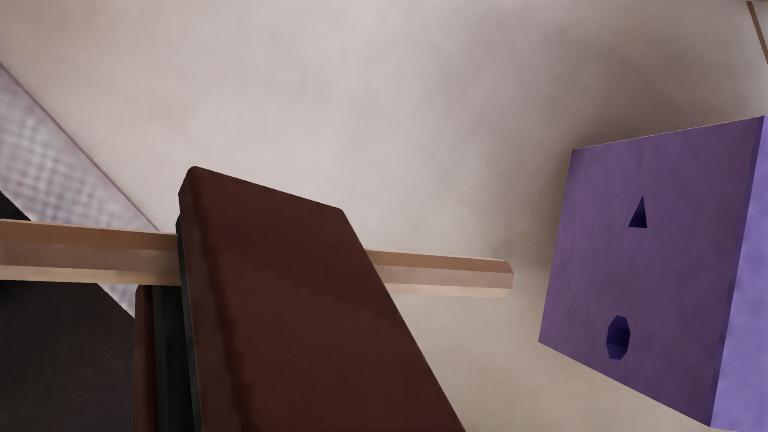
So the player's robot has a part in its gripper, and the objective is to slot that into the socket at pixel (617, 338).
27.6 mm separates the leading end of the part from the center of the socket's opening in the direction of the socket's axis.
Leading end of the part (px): (498, 278)
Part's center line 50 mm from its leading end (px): (248, 263)
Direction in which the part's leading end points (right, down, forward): [0.74, 0.09, 0.67]
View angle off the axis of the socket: 62°
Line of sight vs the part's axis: 39°
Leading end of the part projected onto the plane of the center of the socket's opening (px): (644, 303)
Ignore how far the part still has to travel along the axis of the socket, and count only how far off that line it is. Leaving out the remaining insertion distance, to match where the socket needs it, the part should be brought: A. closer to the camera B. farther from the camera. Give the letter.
B
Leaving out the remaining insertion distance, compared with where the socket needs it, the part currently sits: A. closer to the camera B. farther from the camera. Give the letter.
A
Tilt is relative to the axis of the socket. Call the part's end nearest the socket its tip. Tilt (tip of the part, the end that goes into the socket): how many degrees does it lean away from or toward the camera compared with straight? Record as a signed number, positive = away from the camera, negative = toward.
32°
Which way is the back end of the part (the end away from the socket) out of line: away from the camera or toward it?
Toward it
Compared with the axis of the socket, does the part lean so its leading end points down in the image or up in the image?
Up
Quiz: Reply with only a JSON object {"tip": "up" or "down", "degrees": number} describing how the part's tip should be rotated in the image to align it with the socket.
{"tip": "down", "degrees": 5}
